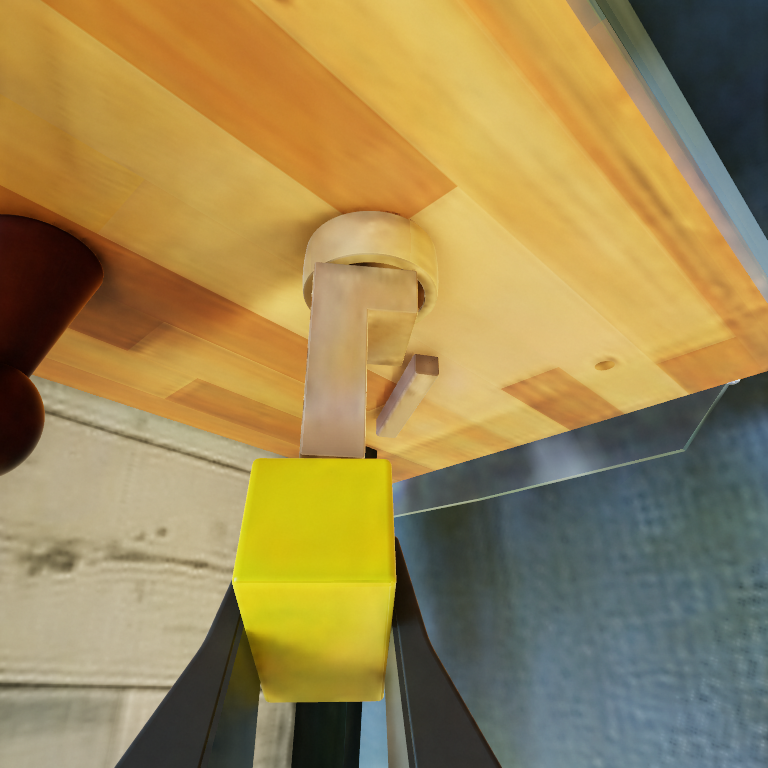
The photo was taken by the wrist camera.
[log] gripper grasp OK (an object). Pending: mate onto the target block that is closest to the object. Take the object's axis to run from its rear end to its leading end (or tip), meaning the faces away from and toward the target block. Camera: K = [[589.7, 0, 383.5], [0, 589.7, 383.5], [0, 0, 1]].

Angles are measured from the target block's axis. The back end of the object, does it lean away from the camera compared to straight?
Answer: No
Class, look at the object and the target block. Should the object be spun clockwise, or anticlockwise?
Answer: clockwise
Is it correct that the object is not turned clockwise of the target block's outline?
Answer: Yes
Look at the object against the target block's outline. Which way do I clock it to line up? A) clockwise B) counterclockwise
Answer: A
